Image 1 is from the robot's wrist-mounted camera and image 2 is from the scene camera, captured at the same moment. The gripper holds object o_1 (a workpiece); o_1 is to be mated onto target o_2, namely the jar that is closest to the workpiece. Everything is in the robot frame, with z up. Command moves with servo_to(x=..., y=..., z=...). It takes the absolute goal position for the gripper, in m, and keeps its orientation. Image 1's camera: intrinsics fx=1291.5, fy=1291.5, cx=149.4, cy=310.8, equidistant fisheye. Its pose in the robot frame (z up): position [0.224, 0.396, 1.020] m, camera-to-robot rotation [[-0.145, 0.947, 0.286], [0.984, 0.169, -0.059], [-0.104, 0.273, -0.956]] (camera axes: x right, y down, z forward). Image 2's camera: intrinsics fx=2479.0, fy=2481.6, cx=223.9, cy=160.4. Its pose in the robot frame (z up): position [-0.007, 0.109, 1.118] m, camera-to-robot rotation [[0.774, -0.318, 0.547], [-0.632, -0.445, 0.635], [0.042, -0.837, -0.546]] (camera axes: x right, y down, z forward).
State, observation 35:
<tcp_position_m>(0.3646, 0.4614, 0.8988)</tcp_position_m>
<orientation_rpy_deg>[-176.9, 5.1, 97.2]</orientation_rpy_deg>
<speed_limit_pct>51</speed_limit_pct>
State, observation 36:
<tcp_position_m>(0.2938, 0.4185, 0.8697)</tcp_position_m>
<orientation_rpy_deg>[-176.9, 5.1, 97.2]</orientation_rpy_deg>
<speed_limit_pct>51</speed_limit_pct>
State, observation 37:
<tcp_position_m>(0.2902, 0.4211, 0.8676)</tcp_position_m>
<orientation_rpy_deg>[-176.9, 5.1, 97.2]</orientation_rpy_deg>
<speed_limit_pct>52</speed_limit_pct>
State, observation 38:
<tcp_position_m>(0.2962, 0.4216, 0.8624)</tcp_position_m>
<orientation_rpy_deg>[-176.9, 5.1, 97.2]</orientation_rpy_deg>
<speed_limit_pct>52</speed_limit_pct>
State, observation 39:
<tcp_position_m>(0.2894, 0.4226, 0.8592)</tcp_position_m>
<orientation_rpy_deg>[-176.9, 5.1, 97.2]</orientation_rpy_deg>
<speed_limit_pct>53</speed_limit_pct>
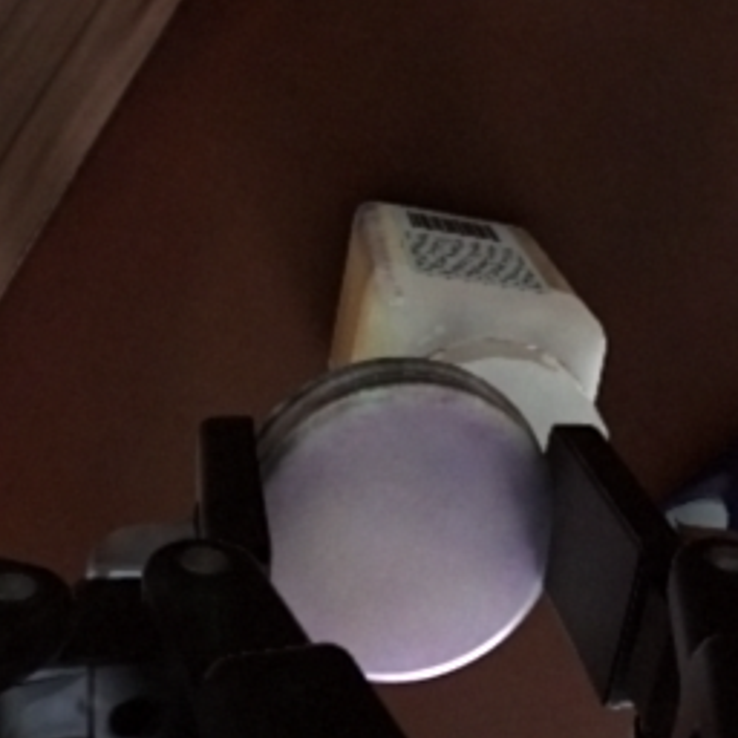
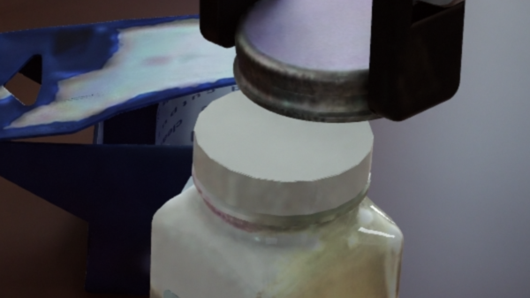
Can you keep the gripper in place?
servo_to(x=0.2894, y=0.4226, z=0.8592)
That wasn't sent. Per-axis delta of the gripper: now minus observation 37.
(-0.0008, 0.0015, -0.0084)
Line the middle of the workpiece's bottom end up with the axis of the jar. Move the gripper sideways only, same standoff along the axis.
servo_to(x=0.2918, y=0.4416, z=0.8592)
